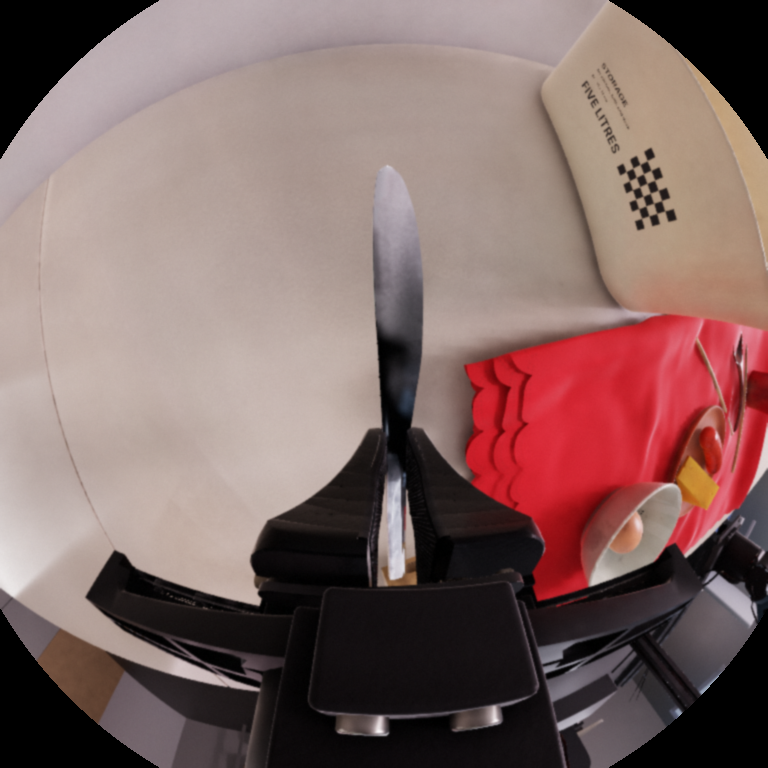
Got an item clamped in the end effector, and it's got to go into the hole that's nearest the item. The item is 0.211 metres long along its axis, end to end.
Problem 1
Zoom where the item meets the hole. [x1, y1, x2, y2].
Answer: [350, 530, 450, 630]
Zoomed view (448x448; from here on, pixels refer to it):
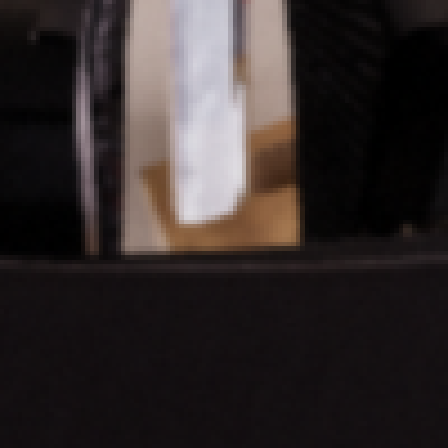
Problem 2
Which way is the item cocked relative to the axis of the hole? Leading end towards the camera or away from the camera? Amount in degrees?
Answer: 12° towards
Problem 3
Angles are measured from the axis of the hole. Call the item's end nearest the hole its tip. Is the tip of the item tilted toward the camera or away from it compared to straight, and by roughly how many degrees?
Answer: Toward the camera, 12°
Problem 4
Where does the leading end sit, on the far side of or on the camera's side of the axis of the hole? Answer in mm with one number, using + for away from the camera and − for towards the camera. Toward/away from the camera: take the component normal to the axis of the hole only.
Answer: -9.0
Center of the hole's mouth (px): (281, 165)
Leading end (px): (211, 212)
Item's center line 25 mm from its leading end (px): (211, 127)
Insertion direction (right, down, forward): [0.05, 0.78, 0.62]
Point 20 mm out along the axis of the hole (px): (285, 123)
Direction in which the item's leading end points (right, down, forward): [0.03, 0.90, 0.44]
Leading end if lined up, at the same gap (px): (282, 157)
